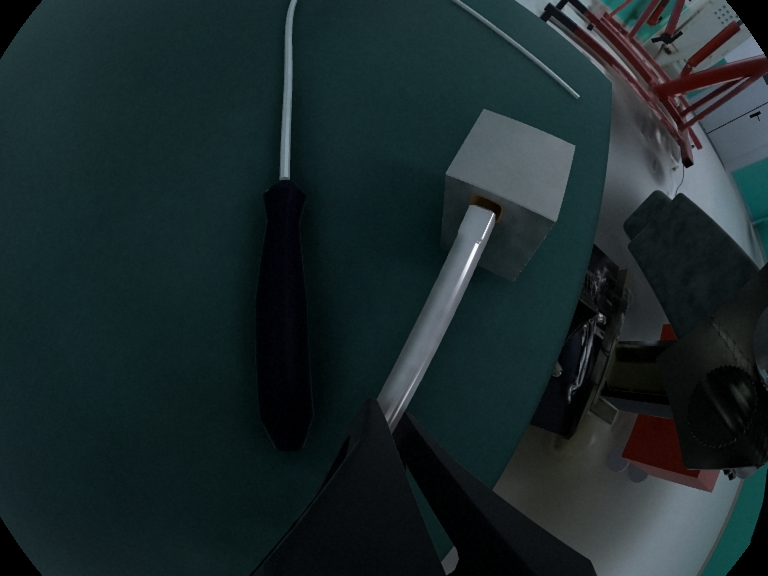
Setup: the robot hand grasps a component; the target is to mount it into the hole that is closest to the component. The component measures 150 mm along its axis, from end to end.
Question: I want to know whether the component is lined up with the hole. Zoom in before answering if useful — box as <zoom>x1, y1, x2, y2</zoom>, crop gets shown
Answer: <zoom>440, 180, 560, 300</zoom>
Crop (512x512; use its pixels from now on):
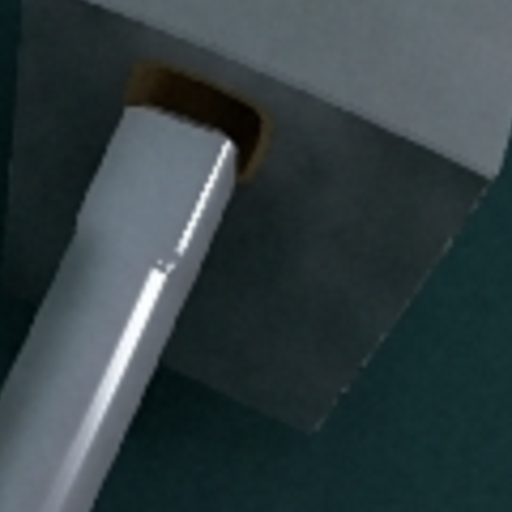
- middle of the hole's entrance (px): [194, 122]
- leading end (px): [186, 136]
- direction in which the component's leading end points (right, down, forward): [0.44, -0.89, 0.05]
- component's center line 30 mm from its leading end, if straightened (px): [33, 449]
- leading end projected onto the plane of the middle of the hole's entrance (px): [191, 124]
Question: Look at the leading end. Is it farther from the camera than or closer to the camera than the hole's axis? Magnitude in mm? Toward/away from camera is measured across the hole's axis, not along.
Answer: farther, 0.4 mm
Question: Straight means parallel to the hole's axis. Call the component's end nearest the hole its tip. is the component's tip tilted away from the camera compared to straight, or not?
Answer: no
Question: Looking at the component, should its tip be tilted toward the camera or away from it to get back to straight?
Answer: away
